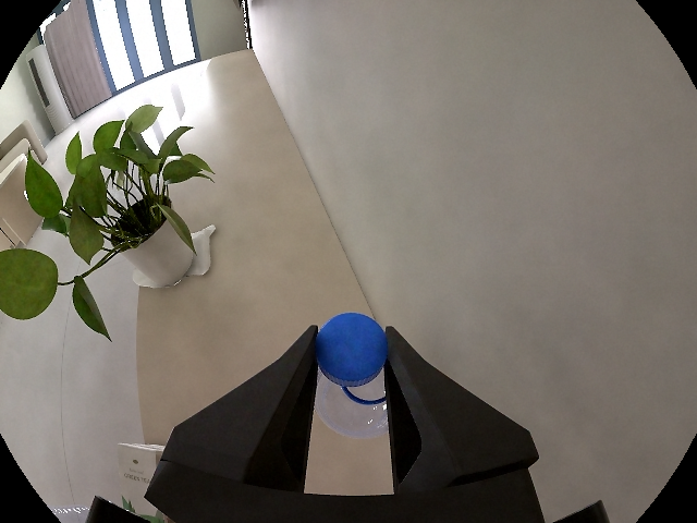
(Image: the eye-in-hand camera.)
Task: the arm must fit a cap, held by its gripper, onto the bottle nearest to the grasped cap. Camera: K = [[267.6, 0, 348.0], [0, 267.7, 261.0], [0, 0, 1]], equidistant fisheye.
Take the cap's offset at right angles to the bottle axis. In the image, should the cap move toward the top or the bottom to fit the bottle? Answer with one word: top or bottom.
bottom
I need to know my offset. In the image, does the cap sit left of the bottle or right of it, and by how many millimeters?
Left of it, 9.7 mm
